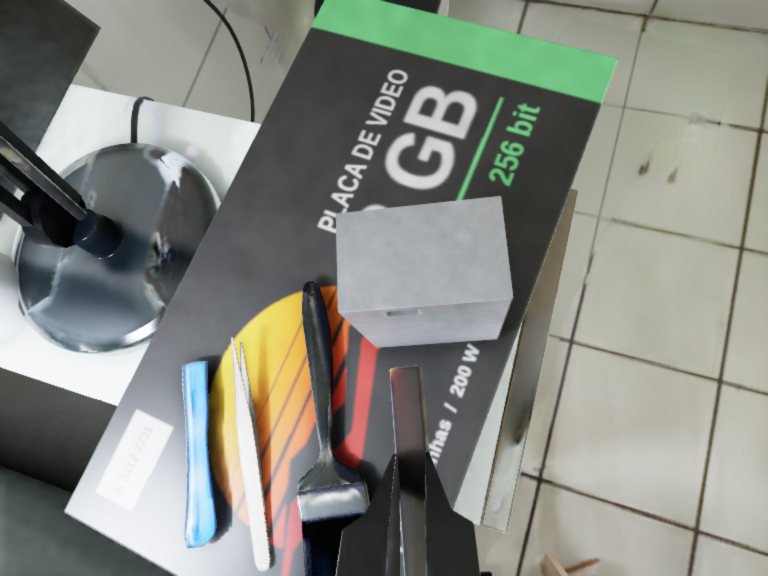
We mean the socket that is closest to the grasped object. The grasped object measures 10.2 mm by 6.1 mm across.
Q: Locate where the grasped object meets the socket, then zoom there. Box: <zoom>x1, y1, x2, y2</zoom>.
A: <zoom>260, 290, 470, 500</zoom>
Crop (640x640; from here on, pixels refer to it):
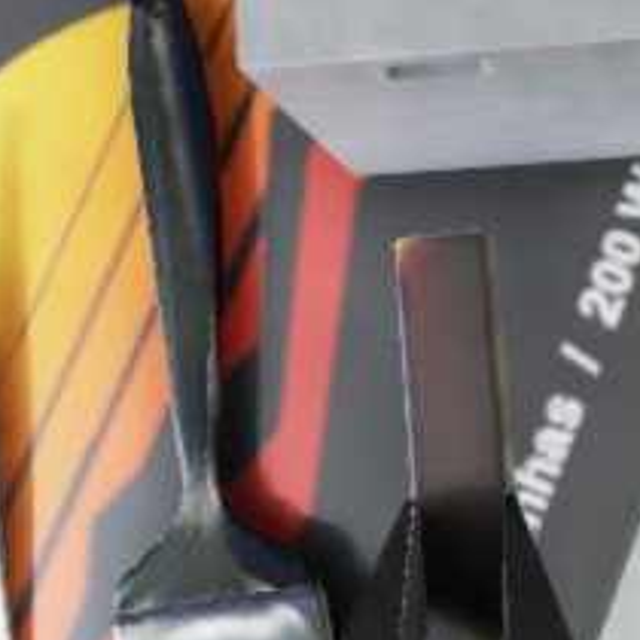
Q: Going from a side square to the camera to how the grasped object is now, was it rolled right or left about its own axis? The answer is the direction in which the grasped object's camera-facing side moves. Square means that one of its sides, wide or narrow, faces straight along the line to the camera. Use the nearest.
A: Left
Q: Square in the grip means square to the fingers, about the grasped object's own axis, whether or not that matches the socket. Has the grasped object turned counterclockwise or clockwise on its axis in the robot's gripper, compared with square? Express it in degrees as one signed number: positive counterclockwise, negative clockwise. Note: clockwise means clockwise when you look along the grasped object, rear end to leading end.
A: 8
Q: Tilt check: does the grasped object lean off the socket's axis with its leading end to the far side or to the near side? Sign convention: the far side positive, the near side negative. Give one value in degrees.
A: 0
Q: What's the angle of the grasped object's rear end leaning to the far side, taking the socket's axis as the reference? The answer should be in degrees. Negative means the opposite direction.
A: 0
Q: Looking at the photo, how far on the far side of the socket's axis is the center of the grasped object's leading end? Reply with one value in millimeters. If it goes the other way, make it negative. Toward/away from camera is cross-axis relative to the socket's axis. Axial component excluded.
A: 0.4
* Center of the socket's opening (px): (436, 70)
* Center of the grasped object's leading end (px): (444, 236)
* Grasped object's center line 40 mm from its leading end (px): (475, 623)
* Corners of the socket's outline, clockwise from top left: (379, 66), (485, 58), (491, 73), (389, 81)
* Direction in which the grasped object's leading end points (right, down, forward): [-0.07, -0.96, 0.28]
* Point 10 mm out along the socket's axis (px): (441, 156)
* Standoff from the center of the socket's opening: 18.8 mm
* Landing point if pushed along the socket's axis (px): (434, 70)
